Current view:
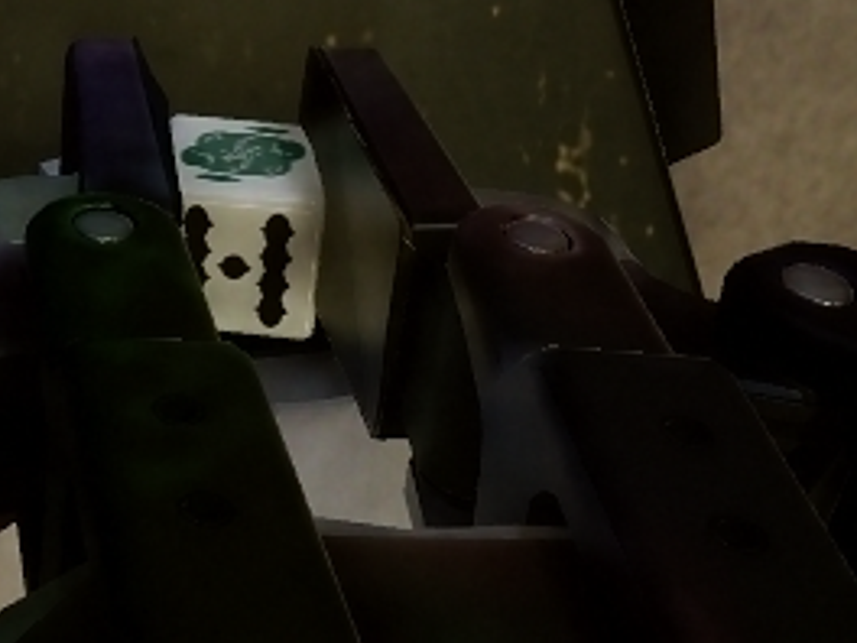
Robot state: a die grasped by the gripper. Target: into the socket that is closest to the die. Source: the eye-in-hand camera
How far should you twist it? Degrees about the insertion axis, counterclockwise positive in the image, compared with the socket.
+26

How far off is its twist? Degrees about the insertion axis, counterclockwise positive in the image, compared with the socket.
-26

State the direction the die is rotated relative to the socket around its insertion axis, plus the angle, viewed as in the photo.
clockwise, 26°

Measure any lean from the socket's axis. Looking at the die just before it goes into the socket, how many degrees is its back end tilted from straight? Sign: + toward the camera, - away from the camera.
+10°

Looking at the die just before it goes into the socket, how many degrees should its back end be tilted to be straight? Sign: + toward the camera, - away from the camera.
-10°

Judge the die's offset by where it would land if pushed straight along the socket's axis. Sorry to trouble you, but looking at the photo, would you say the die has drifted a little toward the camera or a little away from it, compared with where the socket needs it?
toward

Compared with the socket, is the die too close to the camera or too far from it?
Too close

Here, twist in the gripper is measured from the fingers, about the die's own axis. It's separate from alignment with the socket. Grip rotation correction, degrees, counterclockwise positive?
+11°

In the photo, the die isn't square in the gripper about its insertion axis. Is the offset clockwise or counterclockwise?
Clockwise

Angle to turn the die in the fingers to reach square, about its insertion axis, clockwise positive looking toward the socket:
-11°
